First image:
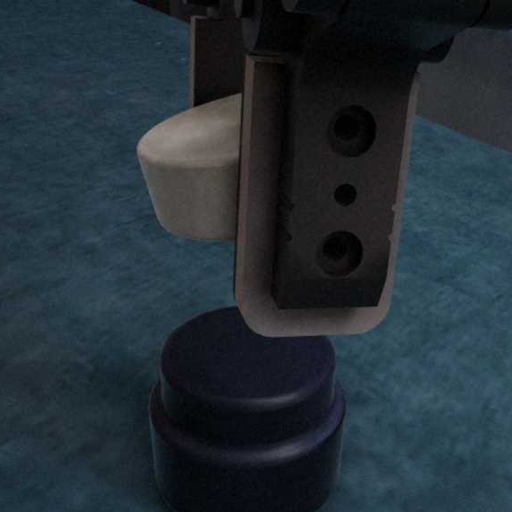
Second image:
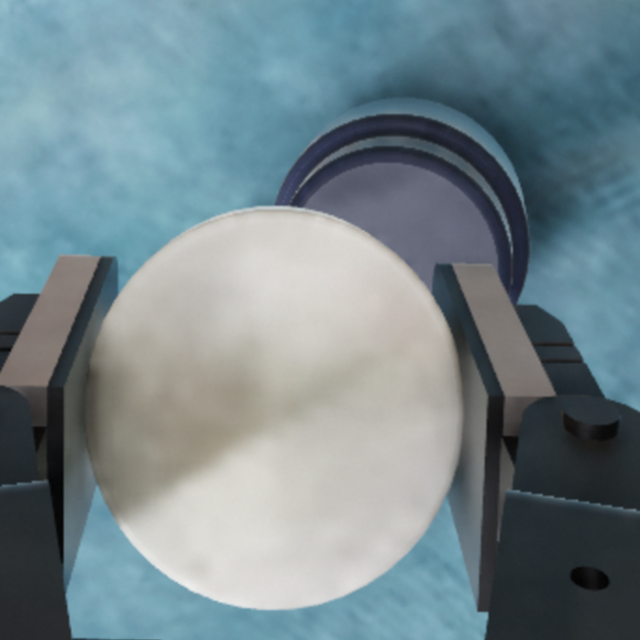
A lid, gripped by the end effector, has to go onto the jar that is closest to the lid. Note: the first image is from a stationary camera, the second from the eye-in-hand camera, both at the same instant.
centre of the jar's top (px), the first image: (249, 348)
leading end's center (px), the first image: (280, 190)
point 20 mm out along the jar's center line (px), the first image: (249, 260)
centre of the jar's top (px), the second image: (391, 267)
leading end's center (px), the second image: (274, 384)
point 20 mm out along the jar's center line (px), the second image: (379, 313)
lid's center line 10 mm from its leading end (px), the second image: (275, 401)
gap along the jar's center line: 38.8 mm
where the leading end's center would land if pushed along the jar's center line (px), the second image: (319, 282)
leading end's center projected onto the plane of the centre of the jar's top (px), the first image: (275, 378)
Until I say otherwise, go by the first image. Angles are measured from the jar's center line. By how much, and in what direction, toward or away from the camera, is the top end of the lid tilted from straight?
7° away from the camera
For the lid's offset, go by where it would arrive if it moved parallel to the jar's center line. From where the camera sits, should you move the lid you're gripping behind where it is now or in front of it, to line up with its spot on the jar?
Behind
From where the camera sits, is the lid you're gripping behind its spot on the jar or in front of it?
In front
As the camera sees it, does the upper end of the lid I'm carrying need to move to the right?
Yes
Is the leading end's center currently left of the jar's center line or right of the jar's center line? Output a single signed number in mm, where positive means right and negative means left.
5.1
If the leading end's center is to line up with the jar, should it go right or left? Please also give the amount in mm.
left, 5.1 mm
